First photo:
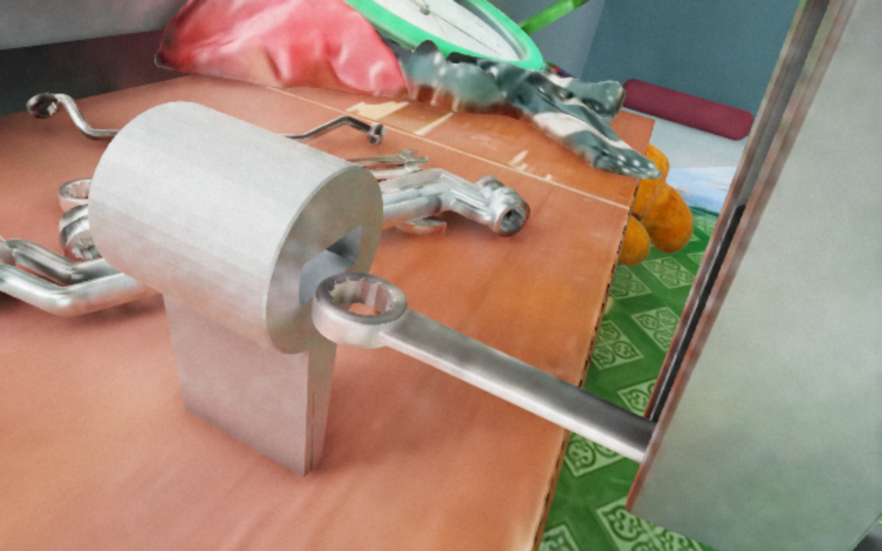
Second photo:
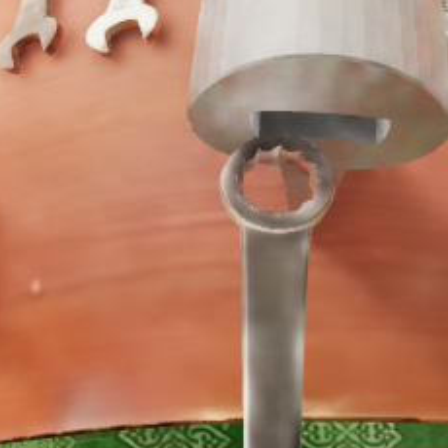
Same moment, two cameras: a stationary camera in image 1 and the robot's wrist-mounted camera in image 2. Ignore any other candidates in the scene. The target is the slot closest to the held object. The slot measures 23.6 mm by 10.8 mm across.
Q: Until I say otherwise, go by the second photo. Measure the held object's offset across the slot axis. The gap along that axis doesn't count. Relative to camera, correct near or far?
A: Near
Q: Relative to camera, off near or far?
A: Far
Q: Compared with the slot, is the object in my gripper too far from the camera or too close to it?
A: It's too far from the camera.
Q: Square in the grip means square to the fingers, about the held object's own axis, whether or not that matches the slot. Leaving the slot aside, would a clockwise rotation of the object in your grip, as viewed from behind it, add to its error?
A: Yes
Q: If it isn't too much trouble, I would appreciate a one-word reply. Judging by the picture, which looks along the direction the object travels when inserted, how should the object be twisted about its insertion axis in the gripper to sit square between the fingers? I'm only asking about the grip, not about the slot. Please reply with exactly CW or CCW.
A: CCW
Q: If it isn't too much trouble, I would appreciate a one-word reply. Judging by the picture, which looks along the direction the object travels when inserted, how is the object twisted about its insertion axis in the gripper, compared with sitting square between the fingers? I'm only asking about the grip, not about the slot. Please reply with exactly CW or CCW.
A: CW
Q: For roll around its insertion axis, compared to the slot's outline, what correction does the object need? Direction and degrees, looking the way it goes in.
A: Counterclockwise 5°
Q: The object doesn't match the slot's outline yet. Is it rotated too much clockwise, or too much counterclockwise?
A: It's rotated too much clockwise.
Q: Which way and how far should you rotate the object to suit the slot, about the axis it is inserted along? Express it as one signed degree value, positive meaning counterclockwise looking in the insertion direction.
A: +5°
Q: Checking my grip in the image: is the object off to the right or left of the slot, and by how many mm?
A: Left, 7 mm
